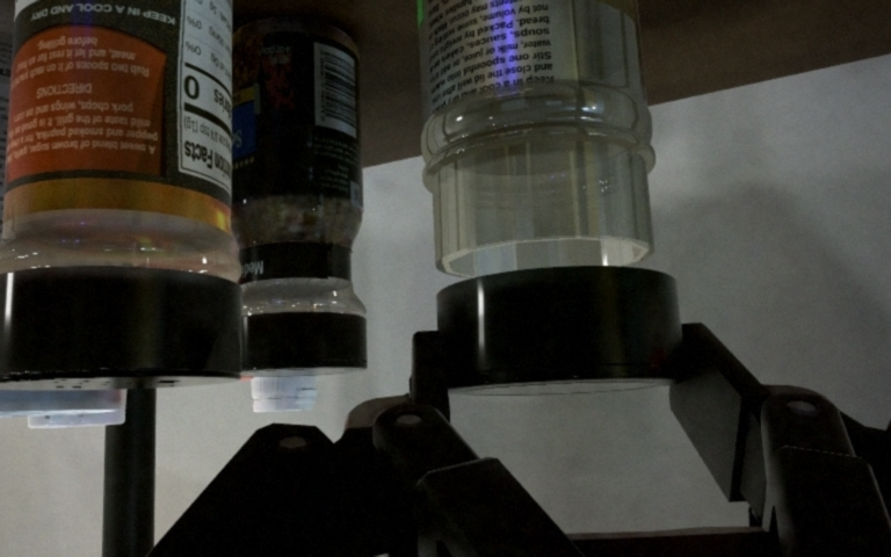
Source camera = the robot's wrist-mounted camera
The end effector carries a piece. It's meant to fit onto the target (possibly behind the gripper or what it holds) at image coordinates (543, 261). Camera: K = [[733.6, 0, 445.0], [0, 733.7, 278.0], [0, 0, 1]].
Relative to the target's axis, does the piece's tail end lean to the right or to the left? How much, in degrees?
0°

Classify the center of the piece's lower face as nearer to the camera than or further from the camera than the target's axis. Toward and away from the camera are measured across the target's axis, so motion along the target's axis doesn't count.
nearer

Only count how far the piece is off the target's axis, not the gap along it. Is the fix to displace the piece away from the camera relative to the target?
Yes

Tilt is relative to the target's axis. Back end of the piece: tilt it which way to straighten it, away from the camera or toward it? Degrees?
Away from the camera, 2°
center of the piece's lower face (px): (553, 291)
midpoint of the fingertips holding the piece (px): (555, 363)
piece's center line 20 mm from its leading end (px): (559, 379)
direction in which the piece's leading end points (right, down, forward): [-0.03, -0.98, 0.21]
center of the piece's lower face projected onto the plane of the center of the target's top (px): (551, 259)
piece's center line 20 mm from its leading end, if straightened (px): (560, 379)
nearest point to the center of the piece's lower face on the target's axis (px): (545, 293)
